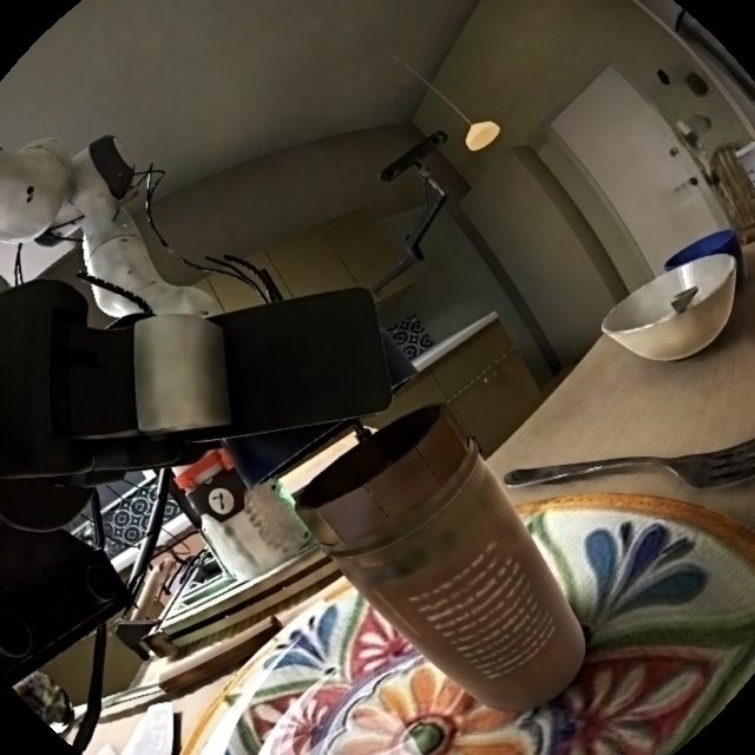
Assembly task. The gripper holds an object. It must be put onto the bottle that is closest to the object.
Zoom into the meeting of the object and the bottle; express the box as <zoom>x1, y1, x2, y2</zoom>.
<zoom>180, 250, 520, 590</zoom>
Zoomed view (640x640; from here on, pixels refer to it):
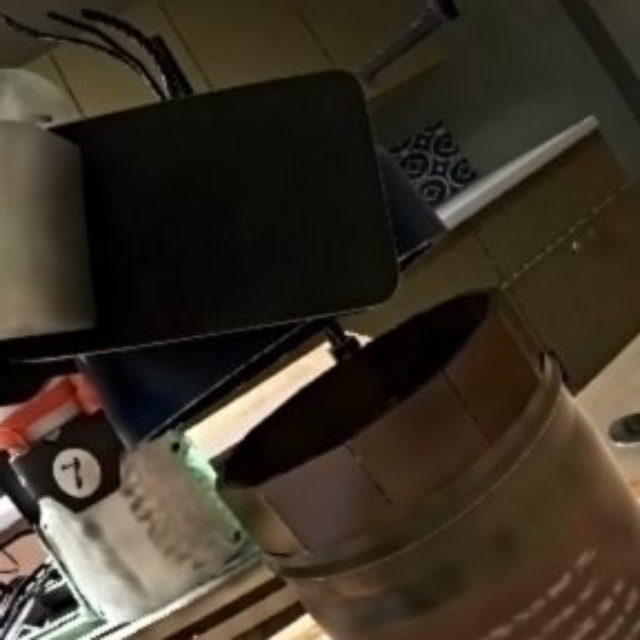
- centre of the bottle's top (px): (352, 380)
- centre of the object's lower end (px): (291, 344)
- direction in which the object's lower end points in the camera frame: [0.58, 0.81, -0.10]
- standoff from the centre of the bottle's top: 8 mm
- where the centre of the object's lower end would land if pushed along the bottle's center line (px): (325, 394)
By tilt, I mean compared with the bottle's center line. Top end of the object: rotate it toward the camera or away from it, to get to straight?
Toward
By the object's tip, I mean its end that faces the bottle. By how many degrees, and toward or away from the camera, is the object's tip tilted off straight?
7 degrees, toward the camera.
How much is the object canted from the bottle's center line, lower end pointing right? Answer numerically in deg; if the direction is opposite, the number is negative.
2
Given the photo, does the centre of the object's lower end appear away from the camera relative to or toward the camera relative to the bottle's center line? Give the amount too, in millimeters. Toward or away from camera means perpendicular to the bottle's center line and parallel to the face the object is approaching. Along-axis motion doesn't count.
away, 3 mm
